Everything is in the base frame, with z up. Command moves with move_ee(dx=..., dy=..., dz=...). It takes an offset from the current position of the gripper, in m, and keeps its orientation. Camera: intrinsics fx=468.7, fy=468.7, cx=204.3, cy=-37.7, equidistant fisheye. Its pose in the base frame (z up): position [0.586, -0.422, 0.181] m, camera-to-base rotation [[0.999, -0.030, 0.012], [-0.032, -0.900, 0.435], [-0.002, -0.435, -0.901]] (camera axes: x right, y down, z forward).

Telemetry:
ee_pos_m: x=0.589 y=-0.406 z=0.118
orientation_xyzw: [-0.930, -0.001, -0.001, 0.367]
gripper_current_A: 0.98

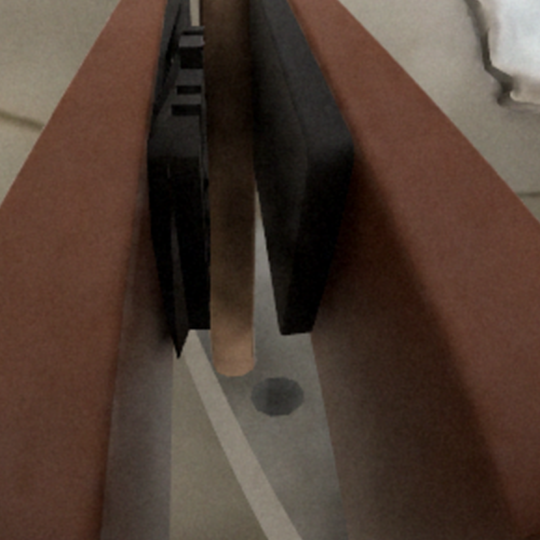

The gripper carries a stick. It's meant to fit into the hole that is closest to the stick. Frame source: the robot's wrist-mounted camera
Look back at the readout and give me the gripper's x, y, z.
x=0.589 y=-0.406 z=0.118
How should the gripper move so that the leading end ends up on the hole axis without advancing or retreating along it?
move_ee(dx=0.007, dy=-0.002, dz=0.004)
